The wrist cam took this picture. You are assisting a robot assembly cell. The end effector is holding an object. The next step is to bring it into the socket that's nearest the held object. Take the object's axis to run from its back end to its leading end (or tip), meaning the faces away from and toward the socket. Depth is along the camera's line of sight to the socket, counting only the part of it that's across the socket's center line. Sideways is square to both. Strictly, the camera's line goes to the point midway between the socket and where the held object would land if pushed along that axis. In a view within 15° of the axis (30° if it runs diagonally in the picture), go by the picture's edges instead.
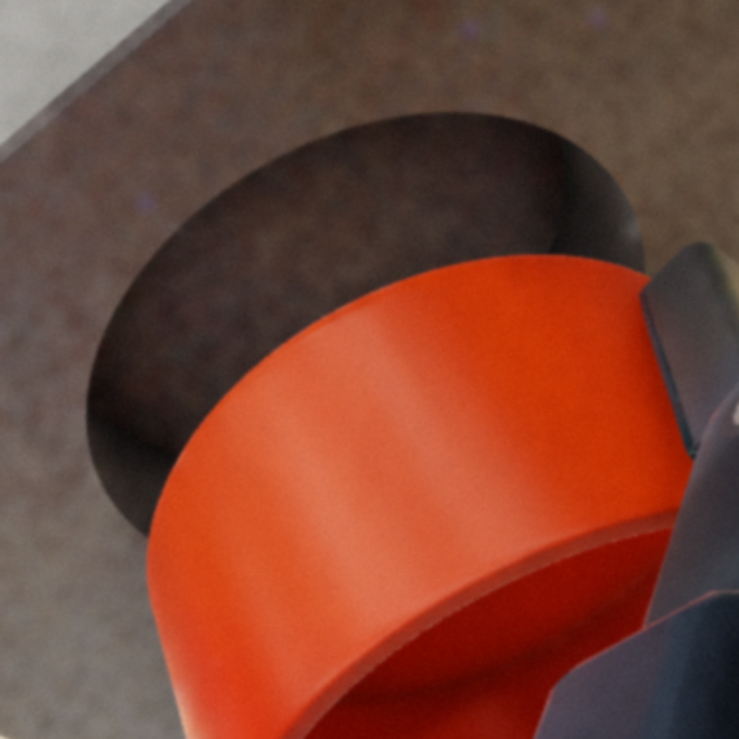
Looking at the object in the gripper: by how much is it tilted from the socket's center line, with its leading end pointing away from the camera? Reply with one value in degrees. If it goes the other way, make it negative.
1
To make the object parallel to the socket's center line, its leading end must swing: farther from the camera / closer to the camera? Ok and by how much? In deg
1° closer
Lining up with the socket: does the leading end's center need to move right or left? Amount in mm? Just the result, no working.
0 mm
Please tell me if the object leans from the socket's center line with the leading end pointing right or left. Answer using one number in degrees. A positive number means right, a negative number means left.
1
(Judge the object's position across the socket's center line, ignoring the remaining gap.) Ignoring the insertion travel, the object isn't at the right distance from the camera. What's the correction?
Bring it closer to the camera.
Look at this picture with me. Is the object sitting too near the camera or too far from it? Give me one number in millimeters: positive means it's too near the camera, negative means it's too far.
-1 mm
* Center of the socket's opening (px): (376, 371)
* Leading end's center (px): (440, 495)
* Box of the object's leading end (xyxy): [147, 244, 715, 691]
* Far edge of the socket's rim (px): (462, 526)
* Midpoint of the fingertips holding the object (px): (499, 576)
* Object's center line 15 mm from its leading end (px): (500, 608)
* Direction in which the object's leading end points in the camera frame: [-0.30, -0.67, 0.68]
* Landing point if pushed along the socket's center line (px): (376, 378)
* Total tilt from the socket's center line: 1°
